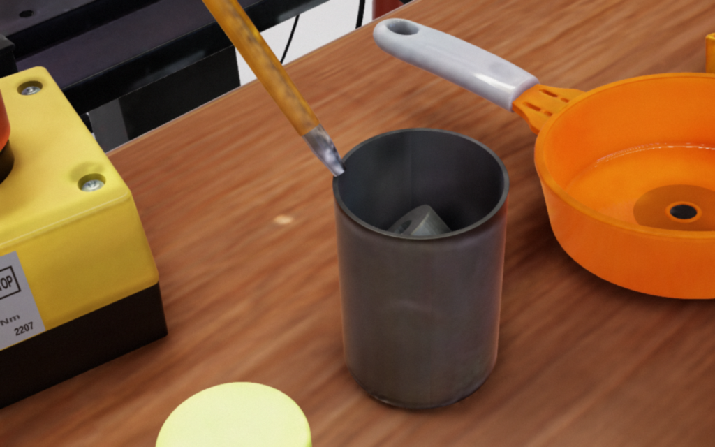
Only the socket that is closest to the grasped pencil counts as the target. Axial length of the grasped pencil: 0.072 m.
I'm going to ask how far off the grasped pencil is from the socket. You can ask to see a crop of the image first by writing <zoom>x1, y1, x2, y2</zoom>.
<zoom>230, 60, 490, 320</zoom>
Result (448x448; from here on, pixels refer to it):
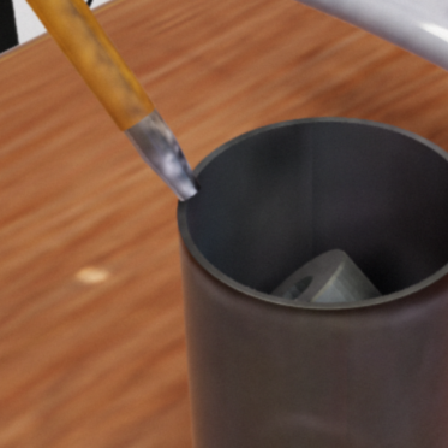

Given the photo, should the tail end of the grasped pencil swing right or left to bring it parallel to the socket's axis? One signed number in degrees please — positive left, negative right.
7

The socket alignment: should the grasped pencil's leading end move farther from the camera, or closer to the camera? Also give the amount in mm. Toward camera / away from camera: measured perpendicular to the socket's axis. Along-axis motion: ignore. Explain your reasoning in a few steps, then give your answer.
Leading end at (191, 194), socket at (294, 292)
Gap along the axis ≈ 22.2 mm
Pushed straight in, it lands at (292, 308)
Its miss has a component of 10.9 px closer to the camera
Scale that way ≈ 1.78 px/mm
Offset = 10.9 / 1.78 = 6.1 mm
Answer: 6.1 mm farther
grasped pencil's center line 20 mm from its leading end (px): (108, 76)
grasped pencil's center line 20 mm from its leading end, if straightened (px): (96, 87)
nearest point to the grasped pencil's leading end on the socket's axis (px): (195, 180)
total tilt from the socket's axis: 7°
